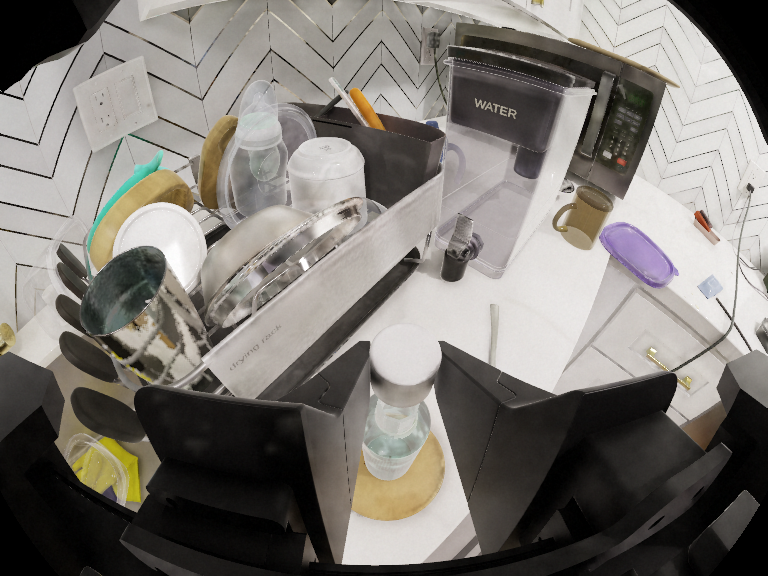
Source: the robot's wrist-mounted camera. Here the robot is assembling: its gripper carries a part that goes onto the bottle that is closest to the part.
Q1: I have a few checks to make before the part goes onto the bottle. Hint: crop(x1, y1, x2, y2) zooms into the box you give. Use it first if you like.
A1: crop(340, 300, 470, 430)
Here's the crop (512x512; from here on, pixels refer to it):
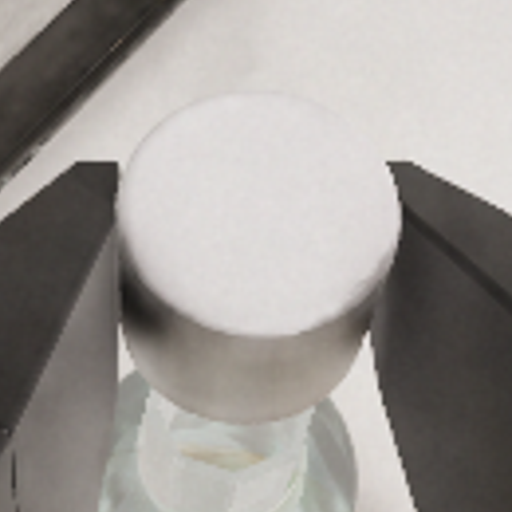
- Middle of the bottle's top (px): (231, 404)
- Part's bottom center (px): (243, 310)
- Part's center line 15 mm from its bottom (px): (254, 237)
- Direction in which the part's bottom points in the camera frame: [-0.01, 0.66, 0.75]
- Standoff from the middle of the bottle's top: 17.1 mm
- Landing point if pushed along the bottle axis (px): (231, 377)
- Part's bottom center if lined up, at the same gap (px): (243, 340)
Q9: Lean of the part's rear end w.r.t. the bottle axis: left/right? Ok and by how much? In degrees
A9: 0°
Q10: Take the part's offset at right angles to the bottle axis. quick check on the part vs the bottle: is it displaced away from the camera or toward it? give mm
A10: away from the camera, 3.0 mm
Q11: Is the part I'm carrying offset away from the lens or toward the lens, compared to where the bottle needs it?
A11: It's offset away from the lens.
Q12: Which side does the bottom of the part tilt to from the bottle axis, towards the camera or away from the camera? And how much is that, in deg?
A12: 1° away
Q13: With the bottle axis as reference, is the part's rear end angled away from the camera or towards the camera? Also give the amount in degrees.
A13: 1° towards
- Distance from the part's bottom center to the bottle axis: 3.1 mm
